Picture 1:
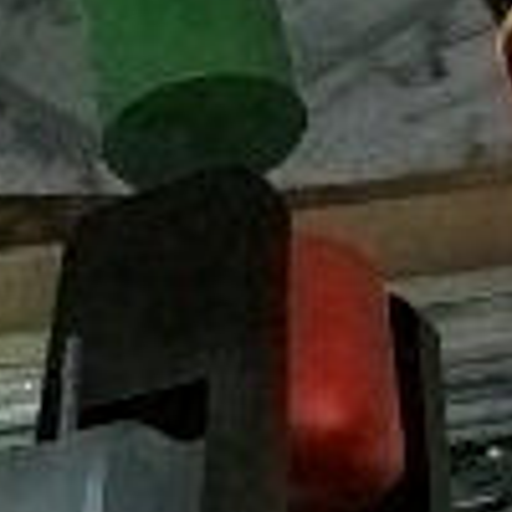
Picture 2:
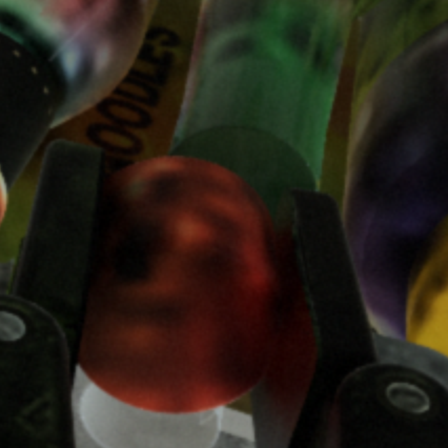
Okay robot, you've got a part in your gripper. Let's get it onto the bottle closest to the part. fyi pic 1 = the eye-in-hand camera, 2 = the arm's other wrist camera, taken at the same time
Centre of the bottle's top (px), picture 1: [206, 138]
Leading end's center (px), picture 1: [259, 296]
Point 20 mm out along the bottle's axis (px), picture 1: [243, 316]
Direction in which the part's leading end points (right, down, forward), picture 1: [0.00, -0.74, 0.68]
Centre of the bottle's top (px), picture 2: [239, 192]
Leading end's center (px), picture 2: [175, 241]
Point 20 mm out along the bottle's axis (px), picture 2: [218, 289]
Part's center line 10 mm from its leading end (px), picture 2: [174, 290]
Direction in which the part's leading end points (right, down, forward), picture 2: [0.00, -0.54, 0.84]
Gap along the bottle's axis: 15.0 mm
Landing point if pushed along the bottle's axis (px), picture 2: [194, 171]
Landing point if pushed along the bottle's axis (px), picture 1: [231, 168]
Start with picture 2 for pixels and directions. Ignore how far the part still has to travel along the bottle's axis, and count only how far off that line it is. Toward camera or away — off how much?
1.7 mm toward the camera.
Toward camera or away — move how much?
1.7 mm away from the camera.
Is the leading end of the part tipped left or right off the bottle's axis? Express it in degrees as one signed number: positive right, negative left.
-8
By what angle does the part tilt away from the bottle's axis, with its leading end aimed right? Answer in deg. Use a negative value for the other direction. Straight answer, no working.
-8
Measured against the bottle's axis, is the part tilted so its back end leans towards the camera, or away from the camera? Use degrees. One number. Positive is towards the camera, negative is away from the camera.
6
